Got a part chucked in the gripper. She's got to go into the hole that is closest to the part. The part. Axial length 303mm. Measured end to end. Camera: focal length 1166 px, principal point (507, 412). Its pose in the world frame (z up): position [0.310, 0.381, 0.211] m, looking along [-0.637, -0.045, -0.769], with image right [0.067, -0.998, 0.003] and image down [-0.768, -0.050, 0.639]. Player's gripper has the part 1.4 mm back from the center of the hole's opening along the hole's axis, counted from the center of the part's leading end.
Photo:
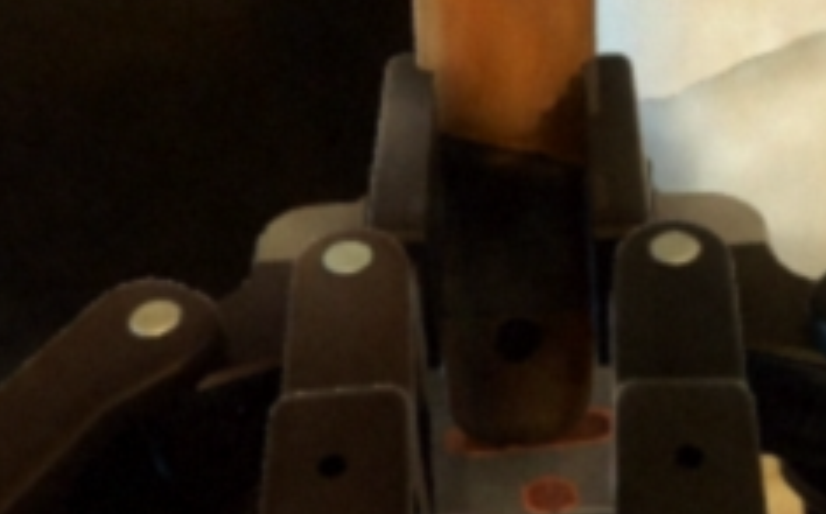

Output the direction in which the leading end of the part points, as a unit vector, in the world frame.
[-0.99, -0.11, 0.02]
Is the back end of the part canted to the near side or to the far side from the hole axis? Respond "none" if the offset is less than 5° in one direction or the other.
none
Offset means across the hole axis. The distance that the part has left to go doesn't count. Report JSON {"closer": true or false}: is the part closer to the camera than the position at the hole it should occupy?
{"closer": true}
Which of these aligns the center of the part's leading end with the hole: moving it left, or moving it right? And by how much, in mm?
Right, 3 mm
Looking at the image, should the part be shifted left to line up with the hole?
No
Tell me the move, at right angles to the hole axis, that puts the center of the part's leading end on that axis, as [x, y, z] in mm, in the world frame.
[0.3, -2.5, -2.2]
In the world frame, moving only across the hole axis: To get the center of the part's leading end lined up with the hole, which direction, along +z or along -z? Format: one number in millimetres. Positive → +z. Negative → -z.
-2
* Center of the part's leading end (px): (520, 433)
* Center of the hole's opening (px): (536, 430)
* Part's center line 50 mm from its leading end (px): (507, 143)
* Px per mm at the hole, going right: 6.2
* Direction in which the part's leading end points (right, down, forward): [0.04, 0.78, 0.62]
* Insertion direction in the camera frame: [0.04, 0.77, 0.64]
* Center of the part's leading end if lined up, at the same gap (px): (536, 423)
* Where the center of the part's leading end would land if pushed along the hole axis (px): (520, 439)
